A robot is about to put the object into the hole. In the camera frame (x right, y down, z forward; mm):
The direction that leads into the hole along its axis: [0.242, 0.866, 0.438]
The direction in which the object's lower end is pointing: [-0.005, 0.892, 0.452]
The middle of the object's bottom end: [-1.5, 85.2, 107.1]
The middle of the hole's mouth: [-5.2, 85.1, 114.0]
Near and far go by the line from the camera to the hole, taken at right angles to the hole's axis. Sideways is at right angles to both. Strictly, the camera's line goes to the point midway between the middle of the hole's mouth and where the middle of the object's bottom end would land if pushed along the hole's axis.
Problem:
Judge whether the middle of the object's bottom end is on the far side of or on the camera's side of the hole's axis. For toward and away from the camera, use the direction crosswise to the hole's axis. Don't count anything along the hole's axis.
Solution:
Camera's side
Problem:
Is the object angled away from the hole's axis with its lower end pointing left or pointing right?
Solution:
Left
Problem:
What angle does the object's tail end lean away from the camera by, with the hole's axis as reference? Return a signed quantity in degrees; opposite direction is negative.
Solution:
-7
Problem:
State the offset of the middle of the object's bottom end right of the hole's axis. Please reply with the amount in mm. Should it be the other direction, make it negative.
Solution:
+1
